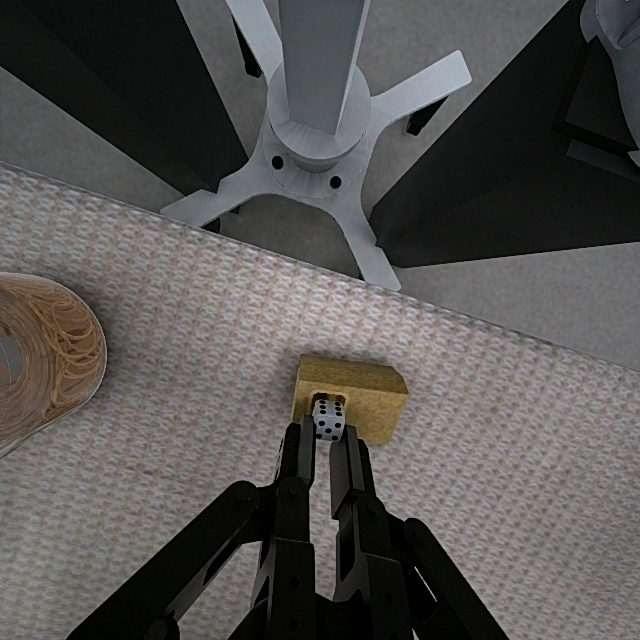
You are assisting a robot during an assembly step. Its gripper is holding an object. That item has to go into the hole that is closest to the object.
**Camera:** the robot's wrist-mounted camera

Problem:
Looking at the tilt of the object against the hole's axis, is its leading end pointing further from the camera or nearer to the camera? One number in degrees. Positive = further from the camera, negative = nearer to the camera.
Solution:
8

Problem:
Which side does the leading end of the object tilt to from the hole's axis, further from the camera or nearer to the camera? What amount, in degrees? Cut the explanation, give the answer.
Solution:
8° further

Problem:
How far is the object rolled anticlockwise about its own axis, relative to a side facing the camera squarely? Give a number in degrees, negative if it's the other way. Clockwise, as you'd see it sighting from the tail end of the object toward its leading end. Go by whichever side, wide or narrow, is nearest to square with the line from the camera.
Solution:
-13

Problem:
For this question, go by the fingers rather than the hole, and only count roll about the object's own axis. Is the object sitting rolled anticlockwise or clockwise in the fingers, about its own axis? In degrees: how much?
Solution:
9° anticlockwise

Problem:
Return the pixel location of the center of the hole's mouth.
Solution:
(327, 405)

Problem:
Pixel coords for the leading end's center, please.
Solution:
(327, 410)

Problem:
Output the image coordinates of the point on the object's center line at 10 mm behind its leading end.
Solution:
(327, 423)

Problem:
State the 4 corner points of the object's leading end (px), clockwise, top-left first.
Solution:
(315, 397), (343, 400), (338, 423), (311, 419)

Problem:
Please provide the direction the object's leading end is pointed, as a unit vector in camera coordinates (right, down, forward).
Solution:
[-0.02, -0.38, 0.93]

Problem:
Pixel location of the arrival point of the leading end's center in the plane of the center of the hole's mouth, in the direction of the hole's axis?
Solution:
(326, 406)
